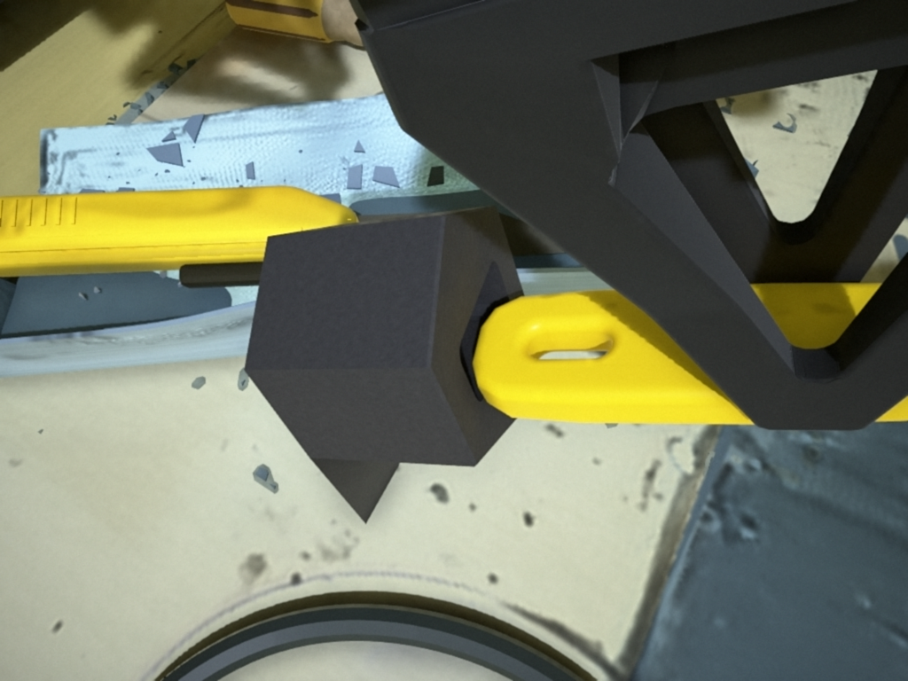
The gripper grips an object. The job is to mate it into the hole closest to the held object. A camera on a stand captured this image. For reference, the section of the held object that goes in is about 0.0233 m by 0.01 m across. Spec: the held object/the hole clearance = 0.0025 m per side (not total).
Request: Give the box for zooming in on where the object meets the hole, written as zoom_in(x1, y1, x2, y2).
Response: zoom_in(290, 220, 630, 560)
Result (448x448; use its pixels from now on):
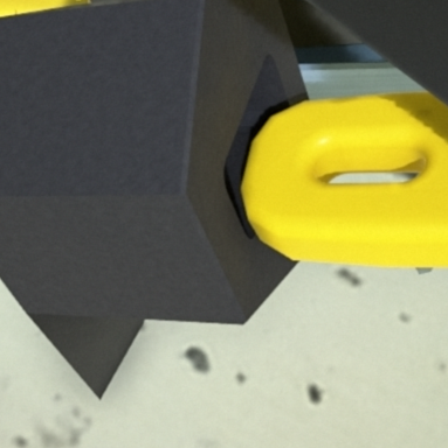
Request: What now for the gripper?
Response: Roll the object 11 degrees clockwise, as seen from its back end. Move the object 5 mm up in the image and 5 mm away from the camera. Then push it straight in.
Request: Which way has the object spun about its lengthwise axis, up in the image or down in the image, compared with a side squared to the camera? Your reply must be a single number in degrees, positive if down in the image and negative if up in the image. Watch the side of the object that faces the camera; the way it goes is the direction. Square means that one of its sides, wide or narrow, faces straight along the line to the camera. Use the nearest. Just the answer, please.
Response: -34
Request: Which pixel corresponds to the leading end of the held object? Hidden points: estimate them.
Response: (253, 179)
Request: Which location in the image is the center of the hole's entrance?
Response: (260, 143)
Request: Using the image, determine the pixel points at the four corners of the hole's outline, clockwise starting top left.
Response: (269, 45), (294, 117), (251, 248), (219, 175)
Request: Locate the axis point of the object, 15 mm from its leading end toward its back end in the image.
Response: (354, 177)
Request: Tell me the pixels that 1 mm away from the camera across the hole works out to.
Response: 2.4
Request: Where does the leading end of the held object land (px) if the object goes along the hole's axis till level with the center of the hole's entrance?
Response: (250, 179)
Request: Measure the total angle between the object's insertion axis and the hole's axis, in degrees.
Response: 0 degrees
